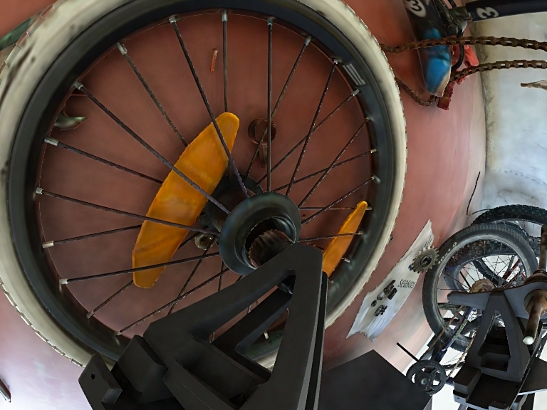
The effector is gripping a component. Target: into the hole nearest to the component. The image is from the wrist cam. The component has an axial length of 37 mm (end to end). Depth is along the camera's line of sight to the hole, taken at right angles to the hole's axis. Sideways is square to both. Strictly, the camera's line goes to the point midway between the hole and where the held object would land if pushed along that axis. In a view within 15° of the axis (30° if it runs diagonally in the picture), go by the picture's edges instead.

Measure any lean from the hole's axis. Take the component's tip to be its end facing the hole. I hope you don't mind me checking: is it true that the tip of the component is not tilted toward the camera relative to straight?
No
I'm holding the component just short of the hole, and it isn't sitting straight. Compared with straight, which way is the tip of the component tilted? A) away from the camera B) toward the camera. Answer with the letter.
B
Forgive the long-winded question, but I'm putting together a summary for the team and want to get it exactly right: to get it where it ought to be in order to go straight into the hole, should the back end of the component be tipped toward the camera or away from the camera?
Toward
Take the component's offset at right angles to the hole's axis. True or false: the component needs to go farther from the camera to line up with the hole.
True
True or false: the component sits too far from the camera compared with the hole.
False
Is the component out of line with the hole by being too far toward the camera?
Yes
